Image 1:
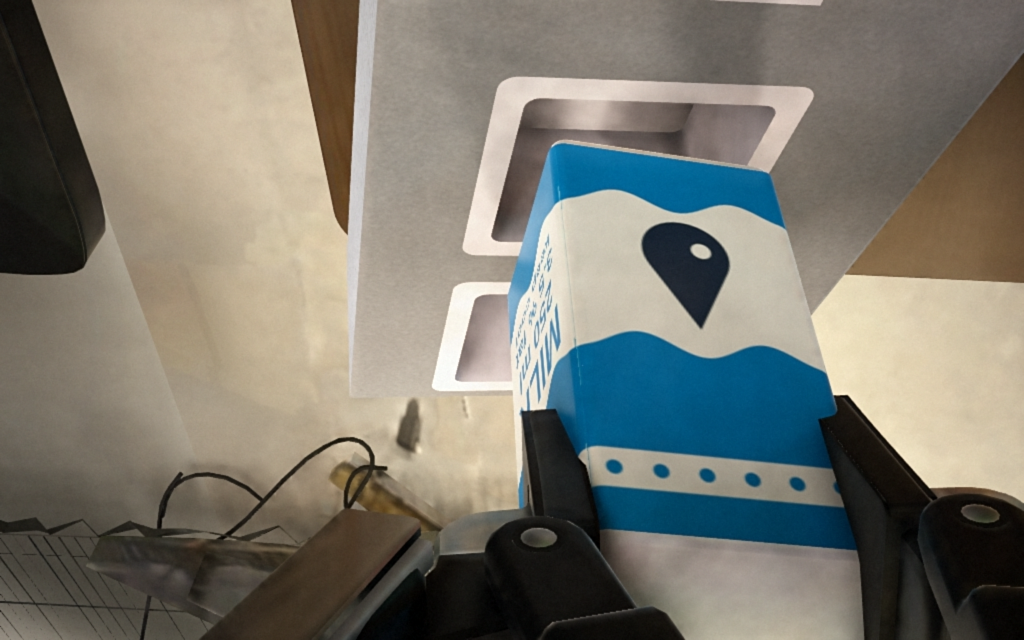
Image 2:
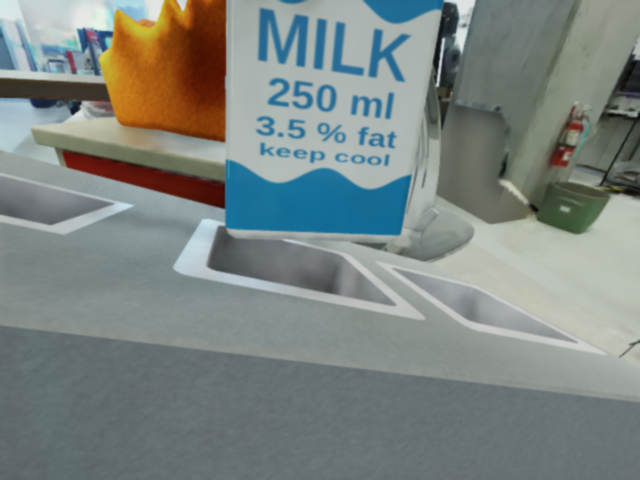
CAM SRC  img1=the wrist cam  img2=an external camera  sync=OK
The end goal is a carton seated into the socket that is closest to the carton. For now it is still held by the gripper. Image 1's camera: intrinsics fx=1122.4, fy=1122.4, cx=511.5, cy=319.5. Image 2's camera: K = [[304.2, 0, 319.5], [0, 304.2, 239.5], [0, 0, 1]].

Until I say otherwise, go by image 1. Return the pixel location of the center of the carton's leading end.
(631, 230)

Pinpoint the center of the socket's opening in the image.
(624, 179)

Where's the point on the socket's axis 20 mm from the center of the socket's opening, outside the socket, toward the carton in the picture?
(639, 271)

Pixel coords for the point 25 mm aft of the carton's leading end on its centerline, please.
(647, 333)

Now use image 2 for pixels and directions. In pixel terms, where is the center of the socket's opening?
(294, 259)

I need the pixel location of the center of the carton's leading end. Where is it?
(305, 221)

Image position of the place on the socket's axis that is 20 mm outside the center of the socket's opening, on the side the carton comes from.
(315, 191)

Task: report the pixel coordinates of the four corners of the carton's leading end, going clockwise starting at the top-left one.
(238, 202), (353, 209), (400, 246), (225, 240)

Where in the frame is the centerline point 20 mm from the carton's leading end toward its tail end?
(312, 145)

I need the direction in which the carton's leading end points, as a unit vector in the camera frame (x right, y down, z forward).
[-0.10, 0.95, 0.30]

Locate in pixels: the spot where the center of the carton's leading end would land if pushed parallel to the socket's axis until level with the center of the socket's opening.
(294, 259)

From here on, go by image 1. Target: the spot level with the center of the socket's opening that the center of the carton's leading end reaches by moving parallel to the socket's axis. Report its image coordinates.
(623, 178)

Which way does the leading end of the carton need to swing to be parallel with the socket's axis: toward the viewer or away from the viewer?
toward

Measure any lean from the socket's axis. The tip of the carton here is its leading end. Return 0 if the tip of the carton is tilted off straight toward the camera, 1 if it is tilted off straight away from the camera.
1

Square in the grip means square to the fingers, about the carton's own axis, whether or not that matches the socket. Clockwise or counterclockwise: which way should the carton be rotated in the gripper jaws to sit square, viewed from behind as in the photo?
Counterclockwise

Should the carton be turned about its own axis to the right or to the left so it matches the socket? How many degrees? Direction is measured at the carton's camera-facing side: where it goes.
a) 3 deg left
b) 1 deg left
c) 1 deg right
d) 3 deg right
a

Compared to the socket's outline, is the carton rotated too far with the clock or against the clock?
with
